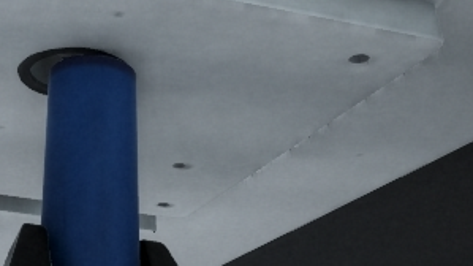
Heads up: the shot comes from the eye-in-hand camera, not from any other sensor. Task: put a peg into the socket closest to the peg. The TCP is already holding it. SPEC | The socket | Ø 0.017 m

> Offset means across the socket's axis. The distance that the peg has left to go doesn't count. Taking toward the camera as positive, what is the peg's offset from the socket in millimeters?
3.3 mm

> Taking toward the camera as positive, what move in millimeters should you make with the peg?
-3.3 mm

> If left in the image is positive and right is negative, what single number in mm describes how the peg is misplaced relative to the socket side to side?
-3.3 mm
